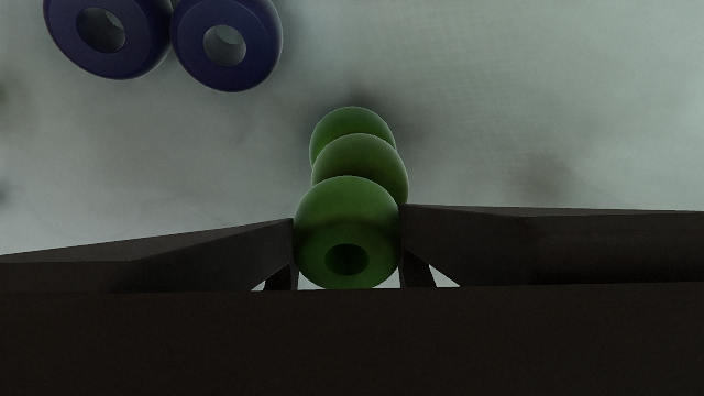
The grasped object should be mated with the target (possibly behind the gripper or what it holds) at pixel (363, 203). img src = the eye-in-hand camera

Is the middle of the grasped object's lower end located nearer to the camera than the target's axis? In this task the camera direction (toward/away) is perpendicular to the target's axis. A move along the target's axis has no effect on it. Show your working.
Leading end at (347, 212), target at (363, 203)
Gap along the axis ≈ 3.5 mm
Pushed straight on, it lands at (346, 204)
Its miss has a component of 2.6 px nearer to the camera
Scale that way ≈ 2.77 px/mm
Offset = 2.6 / 2.77 = 0.9 mm
=> yes
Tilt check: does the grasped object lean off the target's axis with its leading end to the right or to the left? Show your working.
Leading end at (347, 212)
10 mm back along its center line: (347, 236)
If it were straight, that would be at (351, 237)
The difference has a component of 4.2 px to the left
At about 3.93 px/mm, that's 4.2 / 3.93 = 1.1 mm
Its rear end leans asin(1.1 / 10) = 6° that way, so its leading end points to the right
=> right
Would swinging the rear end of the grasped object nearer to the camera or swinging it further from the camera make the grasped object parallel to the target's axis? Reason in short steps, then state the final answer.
If it were straight, the grasped object would be seen about 40° from end-on
It's seen about 39° from end-on
Its rear end leans 40 - 39 = 1° nearer to the camera, so its leading end points further from the camera
=> further
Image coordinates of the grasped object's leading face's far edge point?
(354, 246)
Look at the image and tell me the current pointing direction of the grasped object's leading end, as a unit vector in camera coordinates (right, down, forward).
[0.01, -0.60, 0.80]
